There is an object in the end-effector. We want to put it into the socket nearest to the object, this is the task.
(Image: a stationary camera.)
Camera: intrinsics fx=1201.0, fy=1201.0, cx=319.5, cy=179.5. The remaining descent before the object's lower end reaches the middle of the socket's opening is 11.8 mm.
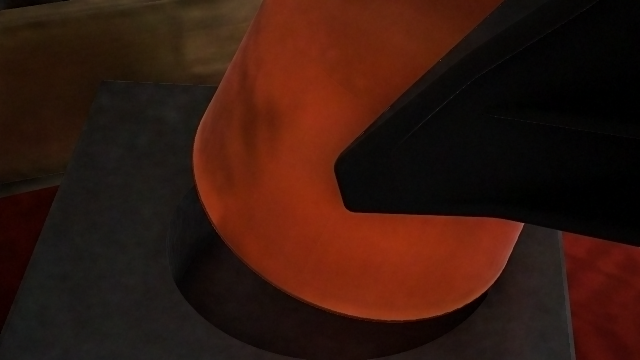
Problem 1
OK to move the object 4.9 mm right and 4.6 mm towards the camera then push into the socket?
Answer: No. That move goes the wrong way. Tilt the object's top 15° left and 9° away from the camera, pivoting on its lower end. Move the object 4.9 mm left and 4.6 mm towards the camera. Then slide it straight in.
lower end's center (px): [356, 183]
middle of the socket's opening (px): [333, 236]
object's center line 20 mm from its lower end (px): [384, 121]
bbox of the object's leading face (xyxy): [191, 65, 513, 323]
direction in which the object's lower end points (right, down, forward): [-0.27, 0.64, 0.72]
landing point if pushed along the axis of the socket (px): [355, 224]
